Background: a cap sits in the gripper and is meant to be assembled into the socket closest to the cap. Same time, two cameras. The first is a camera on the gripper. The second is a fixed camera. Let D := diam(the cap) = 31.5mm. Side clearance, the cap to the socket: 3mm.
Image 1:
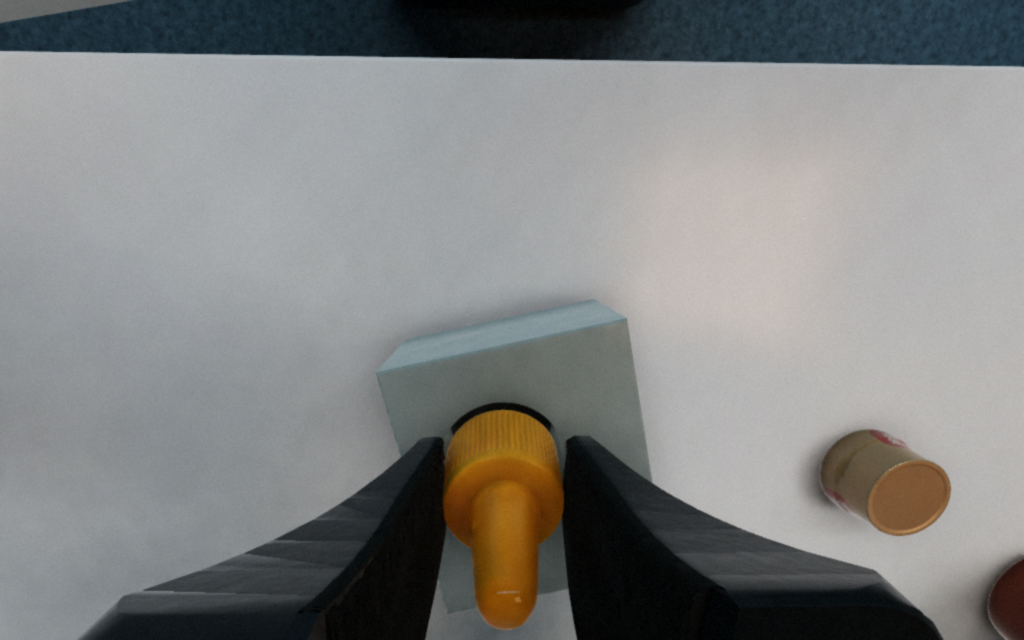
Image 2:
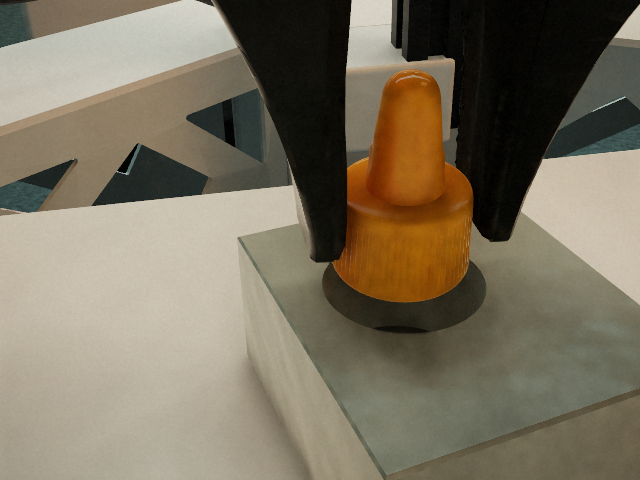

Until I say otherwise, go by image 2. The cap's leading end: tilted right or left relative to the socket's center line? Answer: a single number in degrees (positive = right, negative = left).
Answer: -2

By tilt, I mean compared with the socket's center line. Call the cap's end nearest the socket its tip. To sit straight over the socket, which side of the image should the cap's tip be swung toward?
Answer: Right

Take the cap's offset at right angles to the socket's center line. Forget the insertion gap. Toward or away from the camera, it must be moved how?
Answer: Toward the camera

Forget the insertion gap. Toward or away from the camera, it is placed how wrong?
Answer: Too far away from the camera

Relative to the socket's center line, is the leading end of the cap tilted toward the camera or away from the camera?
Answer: away

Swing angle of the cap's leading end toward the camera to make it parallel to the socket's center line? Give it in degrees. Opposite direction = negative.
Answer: 5

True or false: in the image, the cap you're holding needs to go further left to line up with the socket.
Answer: False

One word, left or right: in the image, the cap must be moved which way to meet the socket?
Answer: right

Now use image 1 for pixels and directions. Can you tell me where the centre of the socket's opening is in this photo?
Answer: (502, 461)

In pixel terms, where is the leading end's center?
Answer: (502, 457)

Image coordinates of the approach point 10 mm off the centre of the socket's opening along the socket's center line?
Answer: (503, 481)

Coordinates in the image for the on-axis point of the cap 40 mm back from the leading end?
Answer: (505, 587)

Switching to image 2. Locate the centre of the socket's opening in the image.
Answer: (403, 281)

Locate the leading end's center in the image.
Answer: (399, 258)

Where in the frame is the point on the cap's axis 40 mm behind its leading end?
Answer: (410, 101)

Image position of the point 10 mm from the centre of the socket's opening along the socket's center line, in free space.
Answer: (405, 245)

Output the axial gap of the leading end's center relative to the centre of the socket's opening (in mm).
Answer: 4.2 mm

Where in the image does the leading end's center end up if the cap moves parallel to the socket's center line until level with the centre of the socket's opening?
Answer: (398, 273)

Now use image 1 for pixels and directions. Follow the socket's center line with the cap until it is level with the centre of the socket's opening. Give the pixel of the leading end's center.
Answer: (501, 450)
